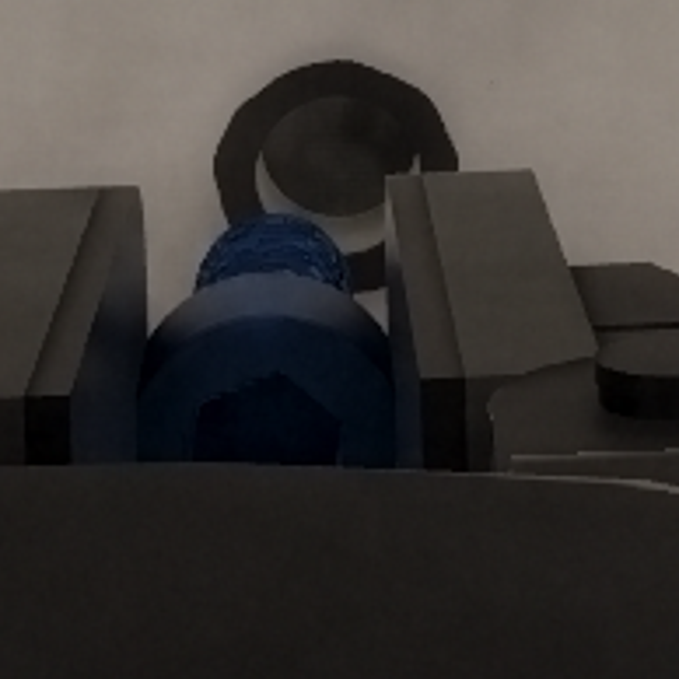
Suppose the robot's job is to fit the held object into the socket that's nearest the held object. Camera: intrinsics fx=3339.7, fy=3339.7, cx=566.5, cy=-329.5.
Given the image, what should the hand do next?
Shift the held object 3 mm to the right and 5 mm toward the top of the picture. Then push it straight in.
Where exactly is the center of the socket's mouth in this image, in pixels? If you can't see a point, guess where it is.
(338, 177)
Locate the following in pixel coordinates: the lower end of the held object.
(274, 289)
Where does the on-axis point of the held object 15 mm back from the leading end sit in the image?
(271, 370)
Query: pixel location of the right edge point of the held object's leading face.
(353, 288)
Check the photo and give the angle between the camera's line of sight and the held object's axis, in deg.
14.6
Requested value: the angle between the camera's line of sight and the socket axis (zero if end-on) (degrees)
12.3
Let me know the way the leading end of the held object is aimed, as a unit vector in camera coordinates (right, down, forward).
[-0.08, -0.07, 0.99]
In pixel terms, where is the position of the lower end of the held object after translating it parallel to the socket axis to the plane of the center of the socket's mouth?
(276, 267)
